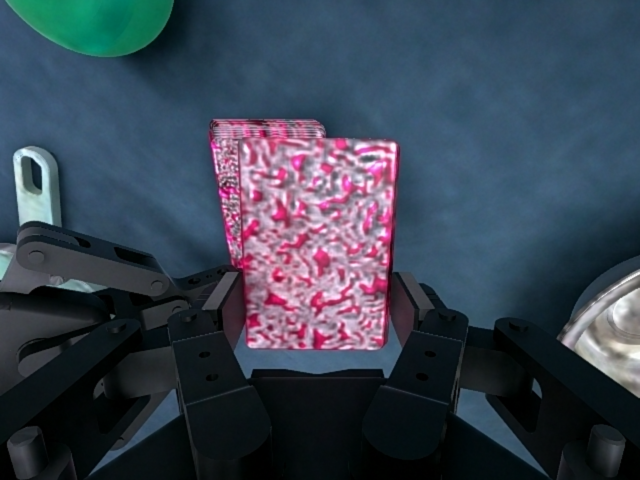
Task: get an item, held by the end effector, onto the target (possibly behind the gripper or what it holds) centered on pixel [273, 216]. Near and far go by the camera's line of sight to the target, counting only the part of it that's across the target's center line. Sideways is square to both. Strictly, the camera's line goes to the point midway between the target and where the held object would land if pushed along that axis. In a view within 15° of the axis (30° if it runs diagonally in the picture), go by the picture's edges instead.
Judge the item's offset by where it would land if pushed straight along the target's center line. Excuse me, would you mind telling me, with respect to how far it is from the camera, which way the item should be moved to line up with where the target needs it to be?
Farther from the camera
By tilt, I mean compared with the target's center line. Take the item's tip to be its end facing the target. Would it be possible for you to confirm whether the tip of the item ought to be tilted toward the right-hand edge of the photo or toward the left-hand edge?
It ought to be tilted toward the right-hand edge.
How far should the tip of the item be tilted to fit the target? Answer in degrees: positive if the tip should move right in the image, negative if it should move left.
+3°
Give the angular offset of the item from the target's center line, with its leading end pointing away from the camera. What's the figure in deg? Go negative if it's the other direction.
15
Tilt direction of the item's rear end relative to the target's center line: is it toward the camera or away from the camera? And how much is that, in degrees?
Toward, 15°
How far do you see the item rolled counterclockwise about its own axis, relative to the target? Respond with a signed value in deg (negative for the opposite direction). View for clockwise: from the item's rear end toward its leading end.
-1
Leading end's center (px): (320, 251)
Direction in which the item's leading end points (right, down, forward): [0.00, -0.28, 0.96]
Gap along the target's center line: 51 mm
